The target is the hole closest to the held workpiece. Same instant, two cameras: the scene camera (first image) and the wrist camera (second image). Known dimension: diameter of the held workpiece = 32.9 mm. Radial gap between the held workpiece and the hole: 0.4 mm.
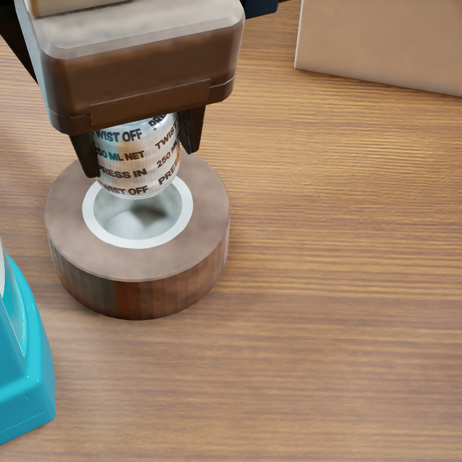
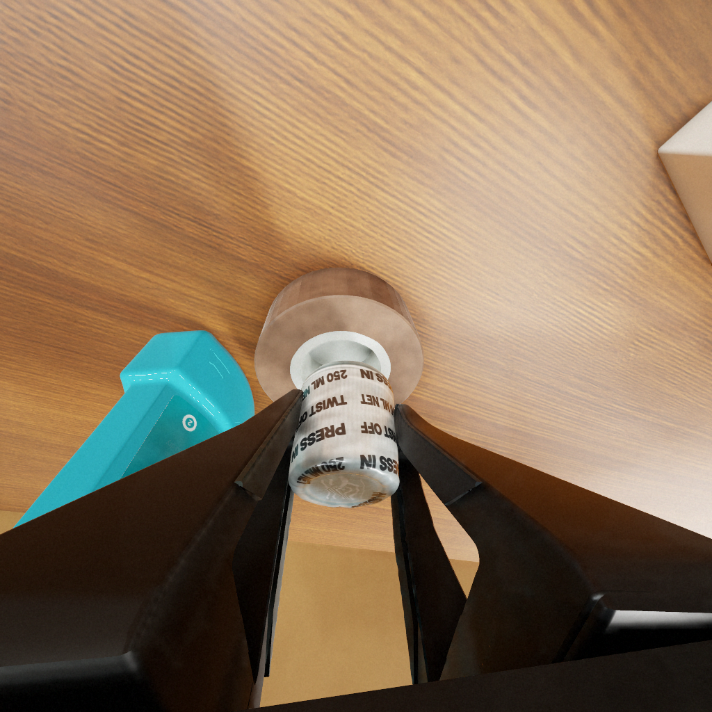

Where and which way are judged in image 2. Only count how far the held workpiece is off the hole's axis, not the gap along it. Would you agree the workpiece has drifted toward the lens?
Yes

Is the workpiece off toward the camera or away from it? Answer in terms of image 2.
toward

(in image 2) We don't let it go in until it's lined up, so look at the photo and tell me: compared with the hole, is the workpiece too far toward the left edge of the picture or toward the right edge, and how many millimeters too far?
Toward the right edge, 2.2 mm

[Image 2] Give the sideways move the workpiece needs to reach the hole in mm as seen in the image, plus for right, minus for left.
-2.2 mm

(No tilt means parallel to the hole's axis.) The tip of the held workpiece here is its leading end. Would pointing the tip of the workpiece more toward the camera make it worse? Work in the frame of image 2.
Yes

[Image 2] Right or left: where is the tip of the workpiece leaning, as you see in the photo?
right
